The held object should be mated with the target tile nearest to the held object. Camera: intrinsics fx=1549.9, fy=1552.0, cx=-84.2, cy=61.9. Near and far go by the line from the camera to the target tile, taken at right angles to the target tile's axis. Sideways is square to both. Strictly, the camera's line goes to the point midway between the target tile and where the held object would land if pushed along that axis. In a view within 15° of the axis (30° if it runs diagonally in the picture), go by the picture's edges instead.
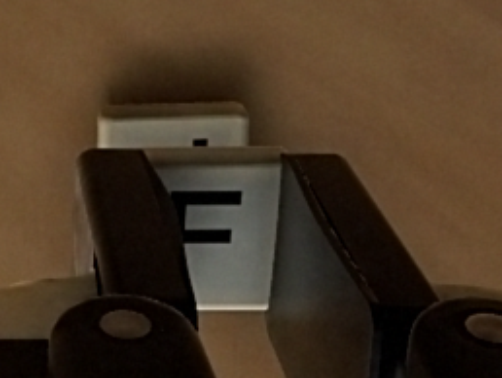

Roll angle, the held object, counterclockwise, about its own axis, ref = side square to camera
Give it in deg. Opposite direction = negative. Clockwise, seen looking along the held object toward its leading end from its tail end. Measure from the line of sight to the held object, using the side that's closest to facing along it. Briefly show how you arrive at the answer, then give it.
Across its leading end, its midline runs from (113, 221) to (282, 220)
Square to the camera, that would run from (118, 250) to (278, 191)
So it's rolled about 22° clockwise
So: -22
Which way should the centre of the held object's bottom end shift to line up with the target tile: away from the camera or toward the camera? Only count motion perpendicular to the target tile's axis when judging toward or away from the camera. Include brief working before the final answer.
Leading end at (198, 220), target tile at (174, 181)
Gap along the axis ≈ 23.4 mm
Pushed straight on, it lands at (165, 150)
Its miss has a component of 32.5 px toward the camera
Scale that way ≈ 7.41 px/mm
Offset = 32.5 / 7.41 = 4.4 mm
So: away
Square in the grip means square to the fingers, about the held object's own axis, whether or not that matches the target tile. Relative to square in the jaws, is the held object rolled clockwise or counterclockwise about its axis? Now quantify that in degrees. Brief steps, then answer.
Across its leading end, its midline runs from (113, 221) to (282, 220)
Square in the fingers, that would run from (114, 220) to (282, 221)
So it's rolled about 1° counterclockwise
So: counterclockwise, 1°
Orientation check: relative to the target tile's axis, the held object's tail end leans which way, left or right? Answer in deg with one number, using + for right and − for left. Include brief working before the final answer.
Leading end at (198, 220)
10 mm back along its center line: (214, 262)
If it were straight, that would be at (215, 256)
The difference has a component of 2.9 px left
At about 9.58 px/mm, that's 2.9 / 9.58 = 0.3 mm
Its tail end leans asin(0.3 / 10) = 2° that way, so its leading end points right
So: -2
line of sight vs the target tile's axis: 23°
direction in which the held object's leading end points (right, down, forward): [0.00, -0.35, 0.94]
